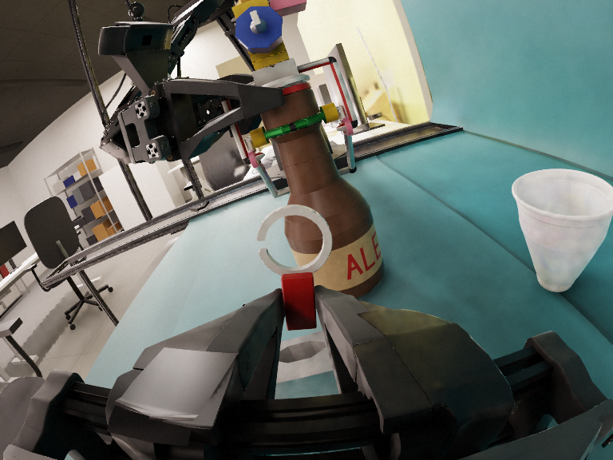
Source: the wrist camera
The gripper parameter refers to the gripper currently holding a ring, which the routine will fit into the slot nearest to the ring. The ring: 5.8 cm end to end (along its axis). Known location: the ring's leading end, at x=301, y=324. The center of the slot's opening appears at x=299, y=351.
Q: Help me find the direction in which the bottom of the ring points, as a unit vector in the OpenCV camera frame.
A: [0.07, 0.95, 0.31]
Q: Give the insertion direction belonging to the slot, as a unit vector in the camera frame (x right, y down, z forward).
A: [0.32, 0.86, 0.40]
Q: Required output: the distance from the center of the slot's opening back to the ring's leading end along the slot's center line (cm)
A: 1.86
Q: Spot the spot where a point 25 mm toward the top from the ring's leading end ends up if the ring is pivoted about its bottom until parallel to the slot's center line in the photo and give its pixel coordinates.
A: x=282, y=284
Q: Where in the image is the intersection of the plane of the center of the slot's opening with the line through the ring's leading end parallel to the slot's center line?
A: x=313, y=348
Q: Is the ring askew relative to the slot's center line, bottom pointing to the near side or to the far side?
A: Near side
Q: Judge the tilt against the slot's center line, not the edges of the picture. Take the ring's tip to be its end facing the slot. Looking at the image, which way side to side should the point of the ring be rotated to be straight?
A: Right
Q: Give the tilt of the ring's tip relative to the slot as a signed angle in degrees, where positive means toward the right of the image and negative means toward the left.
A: -16°
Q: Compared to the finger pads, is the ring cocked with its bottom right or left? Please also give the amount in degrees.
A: 0°
